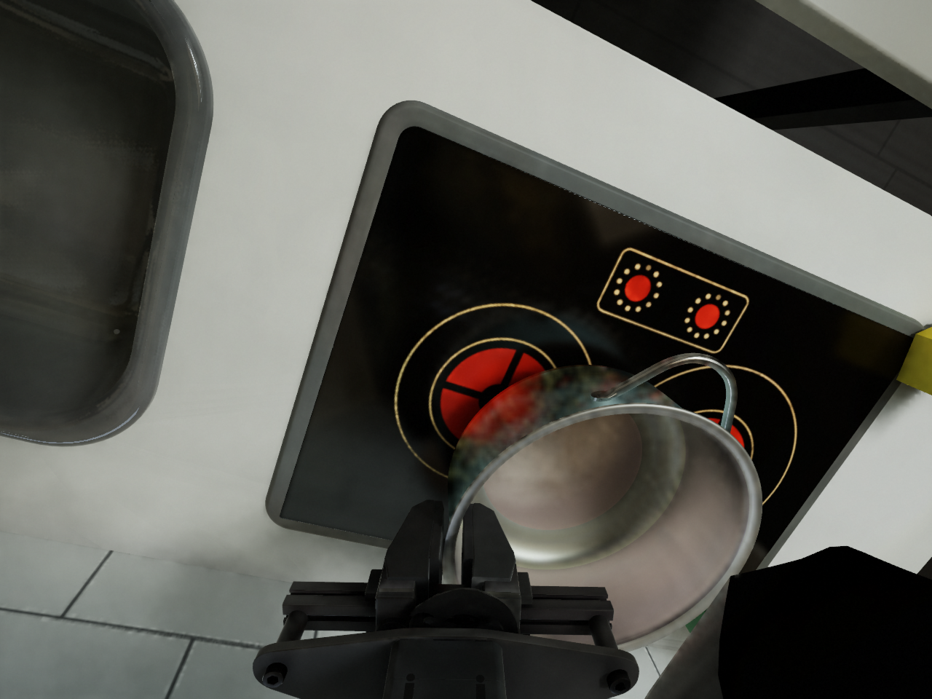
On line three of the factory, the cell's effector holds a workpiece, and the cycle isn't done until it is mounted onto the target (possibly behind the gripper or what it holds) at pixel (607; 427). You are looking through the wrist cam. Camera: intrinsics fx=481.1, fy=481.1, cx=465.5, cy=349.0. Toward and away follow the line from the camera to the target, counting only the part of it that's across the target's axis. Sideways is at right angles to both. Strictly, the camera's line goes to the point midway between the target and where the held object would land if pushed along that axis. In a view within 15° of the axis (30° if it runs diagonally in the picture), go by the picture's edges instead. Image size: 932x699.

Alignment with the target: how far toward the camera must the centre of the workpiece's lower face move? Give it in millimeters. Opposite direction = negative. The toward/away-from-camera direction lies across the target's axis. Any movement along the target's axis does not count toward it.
0

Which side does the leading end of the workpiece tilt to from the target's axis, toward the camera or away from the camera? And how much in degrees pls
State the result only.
0.6 degrees toward
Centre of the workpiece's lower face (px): (562, 464)
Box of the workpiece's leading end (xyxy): [462, 373, 658, 542]
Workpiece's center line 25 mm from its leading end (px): (580, 499)
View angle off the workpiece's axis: 39.9 degrees
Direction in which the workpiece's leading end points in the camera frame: [-0.12, -0.38, 0.92]
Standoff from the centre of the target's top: 5 mm
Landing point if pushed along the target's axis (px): (559, 457)
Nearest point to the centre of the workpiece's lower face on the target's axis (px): (612, 433)
